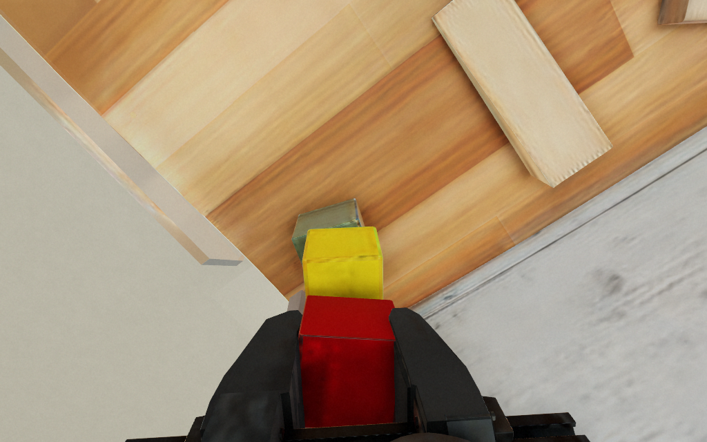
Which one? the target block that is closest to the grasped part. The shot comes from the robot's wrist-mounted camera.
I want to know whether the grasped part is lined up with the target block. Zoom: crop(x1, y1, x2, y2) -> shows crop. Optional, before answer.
crop(160, 152, 450, 442)
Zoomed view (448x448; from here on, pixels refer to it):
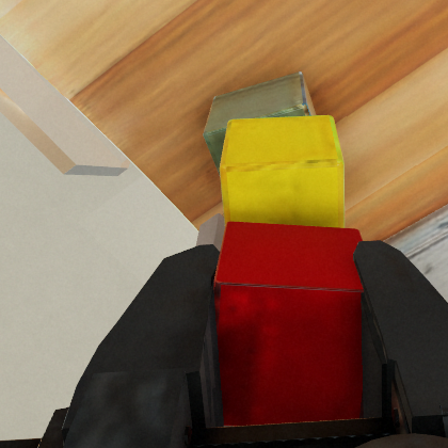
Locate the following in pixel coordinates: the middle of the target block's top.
[284, 218]
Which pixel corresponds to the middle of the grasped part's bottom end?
[288, 283]
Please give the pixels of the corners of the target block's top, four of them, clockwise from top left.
[218, 166], [345, 161], [345, 266], [228, 272]
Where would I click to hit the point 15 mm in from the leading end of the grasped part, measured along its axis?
[289, 318]
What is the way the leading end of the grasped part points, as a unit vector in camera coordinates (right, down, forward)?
[-0.03, -0.19, 0.98]
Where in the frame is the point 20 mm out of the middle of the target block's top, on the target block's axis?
[285, 271]
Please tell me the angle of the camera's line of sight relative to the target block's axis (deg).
32°
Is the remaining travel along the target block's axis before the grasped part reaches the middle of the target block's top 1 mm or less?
No
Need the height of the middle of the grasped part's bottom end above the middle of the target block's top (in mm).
12 mm
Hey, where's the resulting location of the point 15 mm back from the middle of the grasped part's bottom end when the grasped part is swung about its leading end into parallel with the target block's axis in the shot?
[289, 330]
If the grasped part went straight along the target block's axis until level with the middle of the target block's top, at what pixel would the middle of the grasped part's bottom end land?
[287, 251]
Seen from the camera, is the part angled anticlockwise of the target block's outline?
No
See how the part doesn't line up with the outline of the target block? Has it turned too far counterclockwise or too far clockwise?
clockwise
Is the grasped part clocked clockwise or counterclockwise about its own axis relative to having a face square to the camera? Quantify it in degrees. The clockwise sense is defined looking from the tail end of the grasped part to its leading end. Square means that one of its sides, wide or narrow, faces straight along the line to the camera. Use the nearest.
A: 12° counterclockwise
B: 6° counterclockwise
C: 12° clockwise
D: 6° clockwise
D
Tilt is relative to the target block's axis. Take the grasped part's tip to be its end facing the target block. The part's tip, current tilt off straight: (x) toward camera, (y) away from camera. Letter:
y
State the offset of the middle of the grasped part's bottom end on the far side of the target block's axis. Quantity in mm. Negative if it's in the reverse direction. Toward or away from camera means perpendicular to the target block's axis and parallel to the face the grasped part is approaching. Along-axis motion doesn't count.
9
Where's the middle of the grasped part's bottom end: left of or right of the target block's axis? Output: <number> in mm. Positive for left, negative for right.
-1
